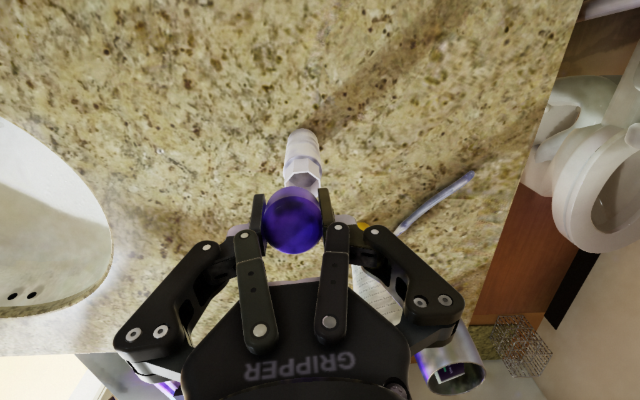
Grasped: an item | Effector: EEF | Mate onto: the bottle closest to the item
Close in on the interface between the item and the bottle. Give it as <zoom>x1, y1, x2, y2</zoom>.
<zoom>230, 120, 370, 260</zoom>
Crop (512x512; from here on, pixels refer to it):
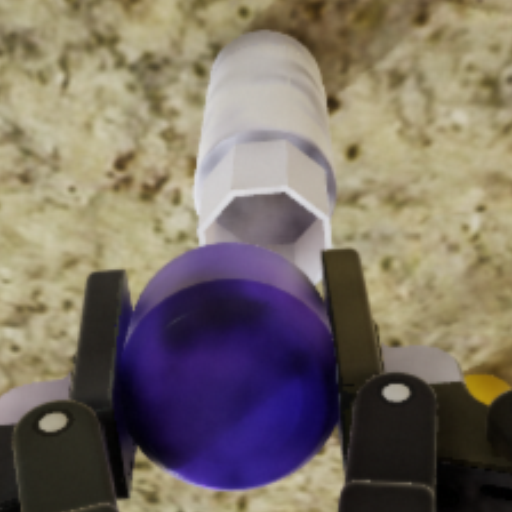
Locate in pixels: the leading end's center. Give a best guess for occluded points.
(231,335)
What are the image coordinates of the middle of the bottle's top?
(266,247)
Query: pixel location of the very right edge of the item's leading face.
(329,339)
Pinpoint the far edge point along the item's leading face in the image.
(227,427)
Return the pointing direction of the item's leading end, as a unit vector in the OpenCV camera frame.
[-0.06, -0.28, 0.96]
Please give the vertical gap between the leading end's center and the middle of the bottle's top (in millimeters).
46.6 mm
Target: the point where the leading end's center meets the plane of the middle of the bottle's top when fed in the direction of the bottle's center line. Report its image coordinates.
(238,224)
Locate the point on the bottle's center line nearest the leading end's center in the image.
(264,362)
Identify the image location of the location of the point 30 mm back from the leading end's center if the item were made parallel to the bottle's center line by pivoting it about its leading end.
(224,434)
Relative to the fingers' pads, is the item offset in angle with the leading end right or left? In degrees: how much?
Right, 1°
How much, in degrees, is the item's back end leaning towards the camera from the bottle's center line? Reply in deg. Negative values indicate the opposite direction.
14
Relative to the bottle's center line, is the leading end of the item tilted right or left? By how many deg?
0°
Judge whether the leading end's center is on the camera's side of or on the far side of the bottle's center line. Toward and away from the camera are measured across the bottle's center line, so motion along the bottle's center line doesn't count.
Camera's side
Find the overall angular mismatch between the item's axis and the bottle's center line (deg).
14°
